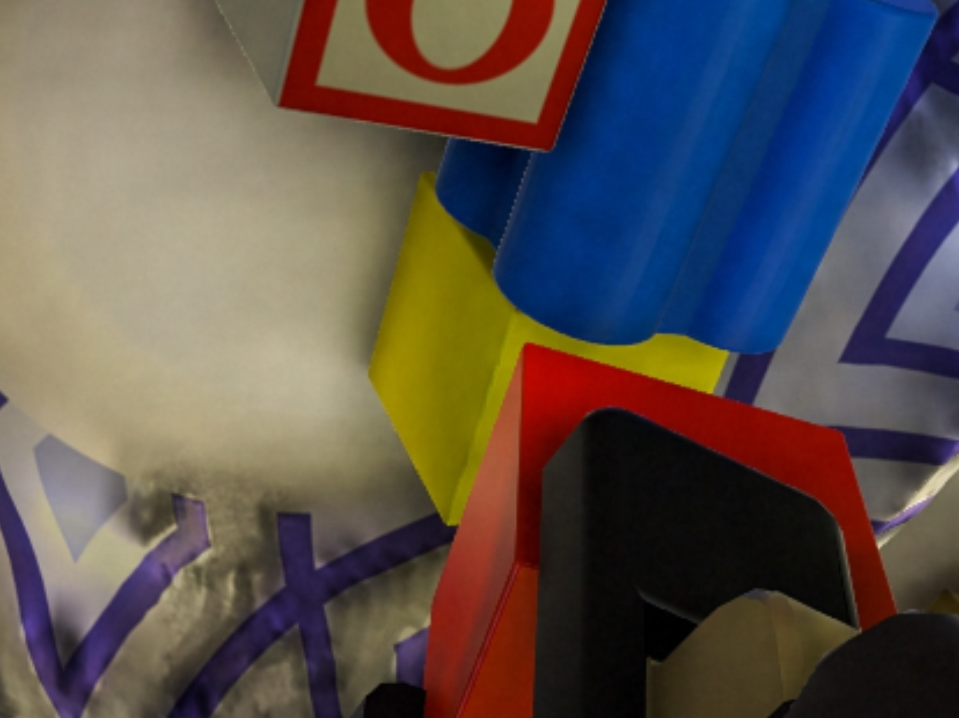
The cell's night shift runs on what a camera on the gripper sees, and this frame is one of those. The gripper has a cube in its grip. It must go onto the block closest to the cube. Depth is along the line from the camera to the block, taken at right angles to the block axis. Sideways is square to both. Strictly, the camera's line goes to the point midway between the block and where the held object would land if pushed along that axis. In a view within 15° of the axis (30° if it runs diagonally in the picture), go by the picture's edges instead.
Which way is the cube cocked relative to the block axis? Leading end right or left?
Right
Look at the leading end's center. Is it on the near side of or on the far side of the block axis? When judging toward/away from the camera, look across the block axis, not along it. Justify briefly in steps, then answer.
Leading end at (632,517), block at (595,423)
Gap along the axis ≈ 28.6 mm
Pushed straight on, it lands at (512,336)
Its miss has a component of 118.4 px to the near side
Scale that way ≈ 6.72 px/mm
Offset = 118.4 / 6.72 = 17.6 mm
So: Near side
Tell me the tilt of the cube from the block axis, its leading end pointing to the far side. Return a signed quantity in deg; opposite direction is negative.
18
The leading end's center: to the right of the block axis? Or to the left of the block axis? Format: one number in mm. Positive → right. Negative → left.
-2.2
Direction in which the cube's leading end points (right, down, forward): [-0.09, -0.57, 0.82]
